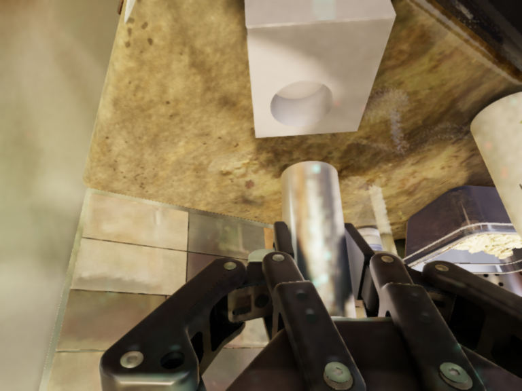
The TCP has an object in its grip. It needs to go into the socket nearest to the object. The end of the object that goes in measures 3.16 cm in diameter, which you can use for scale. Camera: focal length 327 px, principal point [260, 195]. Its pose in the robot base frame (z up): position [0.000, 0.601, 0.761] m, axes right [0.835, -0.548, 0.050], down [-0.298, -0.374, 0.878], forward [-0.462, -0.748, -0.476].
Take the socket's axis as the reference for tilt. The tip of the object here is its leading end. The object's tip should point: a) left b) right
a
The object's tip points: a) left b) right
b
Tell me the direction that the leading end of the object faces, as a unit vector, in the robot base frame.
[0.05, -0.02, -1.00]
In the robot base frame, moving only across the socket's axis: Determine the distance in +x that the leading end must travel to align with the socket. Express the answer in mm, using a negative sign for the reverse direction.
7.9
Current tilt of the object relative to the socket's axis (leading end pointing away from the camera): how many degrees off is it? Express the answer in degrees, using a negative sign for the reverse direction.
0
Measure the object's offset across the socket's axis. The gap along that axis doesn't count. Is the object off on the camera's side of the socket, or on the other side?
the other side
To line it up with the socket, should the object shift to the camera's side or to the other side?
the camera's side
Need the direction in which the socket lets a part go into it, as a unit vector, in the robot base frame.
[0.00, 0.00, -1.00]
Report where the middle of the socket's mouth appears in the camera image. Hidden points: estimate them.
[301, 105]
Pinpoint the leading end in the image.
[308, 175]
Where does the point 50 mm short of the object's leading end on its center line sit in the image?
[315, 263]
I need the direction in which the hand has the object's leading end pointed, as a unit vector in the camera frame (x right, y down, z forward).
[0.00, -0.88, 0.47]
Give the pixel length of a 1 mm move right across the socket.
1.8
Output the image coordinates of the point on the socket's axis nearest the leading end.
[309, 157]
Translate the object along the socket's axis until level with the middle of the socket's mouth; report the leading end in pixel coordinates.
[301, 125]
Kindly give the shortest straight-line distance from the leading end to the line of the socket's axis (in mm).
17.6 mm
